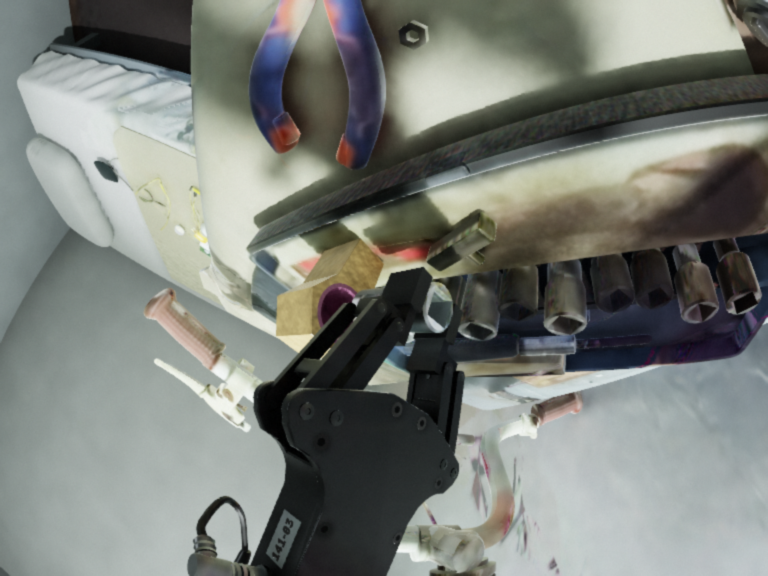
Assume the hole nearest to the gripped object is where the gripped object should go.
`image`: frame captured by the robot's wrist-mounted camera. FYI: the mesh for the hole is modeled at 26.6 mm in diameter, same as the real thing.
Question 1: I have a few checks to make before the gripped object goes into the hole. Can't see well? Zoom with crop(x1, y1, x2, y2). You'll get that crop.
crop(250, 220, 460, 430)
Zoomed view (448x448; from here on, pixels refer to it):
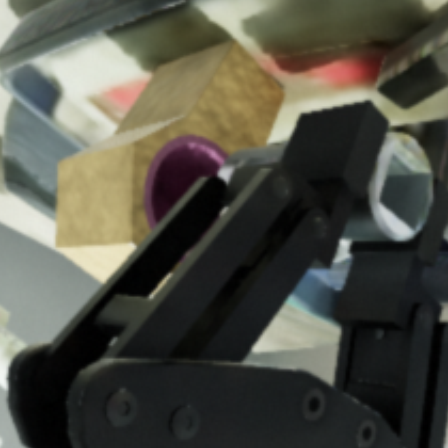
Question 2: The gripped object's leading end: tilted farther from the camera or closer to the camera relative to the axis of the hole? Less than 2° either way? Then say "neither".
farther
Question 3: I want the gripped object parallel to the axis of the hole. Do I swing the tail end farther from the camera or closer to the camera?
farther
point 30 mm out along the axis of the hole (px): (294, 187)
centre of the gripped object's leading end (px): (247, 192)
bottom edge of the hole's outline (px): (205, 258)
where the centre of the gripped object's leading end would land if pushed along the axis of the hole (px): (226, 195)
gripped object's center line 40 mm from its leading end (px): (384, 187)
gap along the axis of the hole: 7.3 mm
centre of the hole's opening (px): (197, 200)
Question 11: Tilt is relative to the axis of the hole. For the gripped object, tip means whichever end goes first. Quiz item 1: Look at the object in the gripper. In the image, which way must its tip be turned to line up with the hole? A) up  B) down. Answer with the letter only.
B
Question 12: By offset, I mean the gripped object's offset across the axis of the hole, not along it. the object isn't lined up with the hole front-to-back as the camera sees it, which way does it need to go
forward, toward the camera
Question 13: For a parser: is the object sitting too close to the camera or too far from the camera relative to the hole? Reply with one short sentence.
It is too far from the camera.
